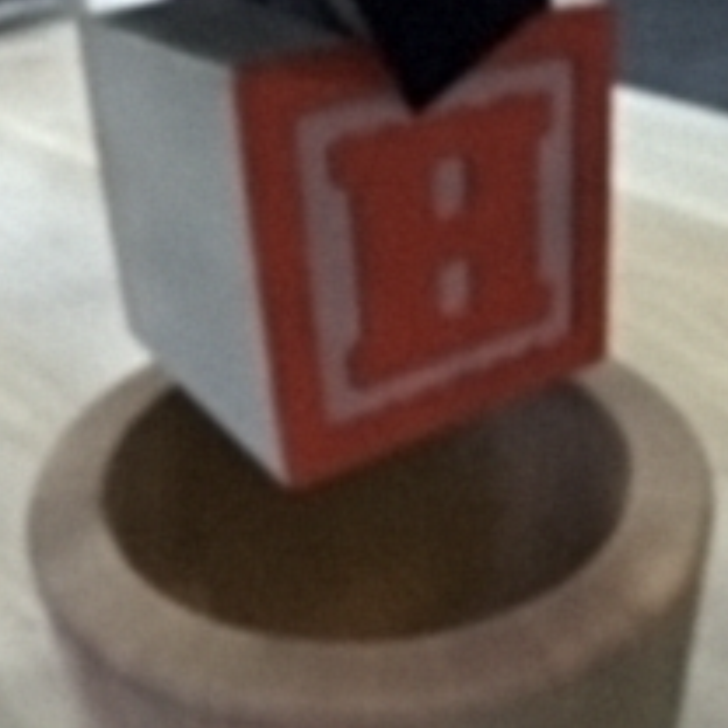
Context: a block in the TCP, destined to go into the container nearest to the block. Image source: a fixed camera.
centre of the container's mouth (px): (365, 454)
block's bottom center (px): (356, 346)
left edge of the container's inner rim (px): (105, 472)
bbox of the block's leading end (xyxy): [130, 246, 608, 494]
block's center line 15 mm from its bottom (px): (340, 176)
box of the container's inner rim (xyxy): [103, 330, 631, 639]
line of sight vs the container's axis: 55.9 degrees
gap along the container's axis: 8.0 mm
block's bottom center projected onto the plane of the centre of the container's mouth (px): (361, 427)
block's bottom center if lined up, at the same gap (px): (360, 371)
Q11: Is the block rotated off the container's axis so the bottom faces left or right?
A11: right
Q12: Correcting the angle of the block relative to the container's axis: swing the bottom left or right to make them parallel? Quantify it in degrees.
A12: 1.9 degrees left
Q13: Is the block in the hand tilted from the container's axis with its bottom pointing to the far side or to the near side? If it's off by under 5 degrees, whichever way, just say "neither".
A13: neither
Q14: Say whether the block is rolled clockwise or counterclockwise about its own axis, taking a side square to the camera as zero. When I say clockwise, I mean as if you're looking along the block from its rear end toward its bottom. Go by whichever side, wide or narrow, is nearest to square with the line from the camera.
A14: counterclockwise
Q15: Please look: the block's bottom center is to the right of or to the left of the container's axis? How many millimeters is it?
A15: 0.3 mm left
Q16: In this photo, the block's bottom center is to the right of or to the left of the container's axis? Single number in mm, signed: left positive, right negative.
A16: 0.3
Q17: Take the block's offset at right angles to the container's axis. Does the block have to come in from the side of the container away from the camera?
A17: Yes
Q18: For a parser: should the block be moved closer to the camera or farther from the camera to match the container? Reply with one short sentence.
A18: It should be moved closer to the camera.
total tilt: 2.0 degrees
